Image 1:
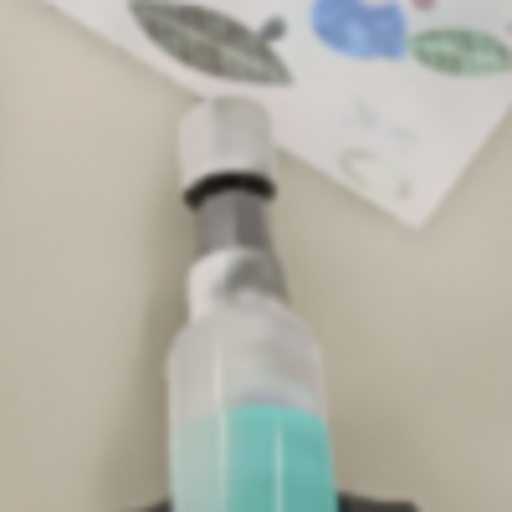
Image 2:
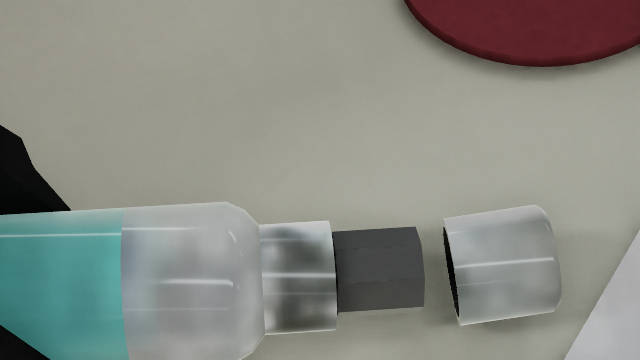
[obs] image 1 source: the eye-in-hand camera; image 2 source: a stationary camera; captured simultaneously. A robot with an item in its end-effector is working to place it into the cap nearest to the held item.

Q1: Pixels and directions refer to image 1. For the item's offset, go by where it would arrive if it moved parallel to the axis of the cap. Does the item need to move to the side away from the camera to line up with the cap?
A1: Yes
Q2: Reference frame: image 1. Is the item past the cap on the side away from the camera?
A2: No
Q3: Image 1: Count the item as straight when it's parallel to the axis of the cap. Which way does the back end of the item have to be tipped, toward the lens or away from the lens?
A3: Away from the lens
